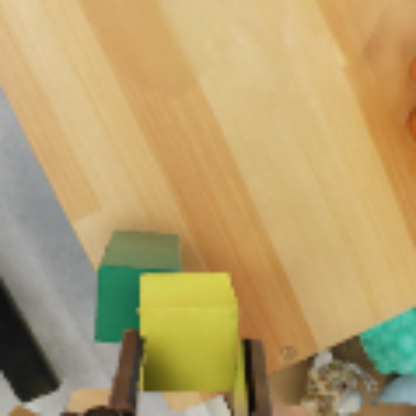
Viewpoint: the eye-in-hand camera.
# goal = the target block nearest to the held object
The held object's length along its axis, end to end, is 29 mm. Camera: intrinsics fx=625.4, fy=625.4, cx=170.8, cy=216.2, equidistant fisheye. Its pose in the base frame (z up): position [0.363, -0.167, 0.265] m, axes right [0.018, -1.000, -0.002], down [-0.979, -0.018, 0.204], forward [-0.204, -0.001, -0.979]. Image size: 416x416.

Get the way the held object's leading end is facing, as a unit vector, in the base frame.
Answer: [0.07, 0.03, -1.00]
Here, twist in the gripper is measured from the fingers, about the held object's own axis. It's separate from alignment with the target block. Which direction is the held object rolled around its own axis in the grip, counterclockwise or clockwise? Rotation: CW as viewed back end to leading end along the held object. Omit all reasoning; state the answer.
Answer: Counterclockwise
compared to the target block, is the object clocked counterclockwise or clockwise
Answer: counterclockwise
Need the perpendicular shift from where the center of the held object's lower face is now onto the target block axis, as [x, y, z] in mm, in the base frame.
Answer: [-0.5, 16.6, 0.0]
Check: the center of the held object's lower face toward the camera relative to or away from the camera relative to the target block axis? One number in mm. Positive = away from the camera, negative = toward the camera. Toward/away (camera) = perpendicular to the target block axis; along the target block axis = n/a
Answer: -1
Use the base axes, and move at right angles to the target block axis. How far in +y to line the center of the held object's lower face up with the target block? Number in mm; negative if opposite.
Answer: 17
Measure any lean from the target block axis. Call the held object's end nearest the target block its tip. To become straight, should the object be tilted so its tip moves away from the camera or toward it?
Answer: It should be tilted so its tip moves away from the camera.
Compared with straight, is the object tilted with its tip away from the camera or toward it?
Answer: It's tilted with its tip toward the camera.
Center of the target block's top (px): (137, 308)
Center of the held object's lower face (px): (184, 312)
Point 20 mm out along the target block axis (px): (133, 329)
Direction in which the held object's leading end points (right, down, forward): [-0.03, -0.27, 0.96]
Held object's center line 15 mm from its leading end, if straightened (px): (185, 328)
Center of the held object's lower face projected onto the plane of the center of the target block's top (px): (184, 307)
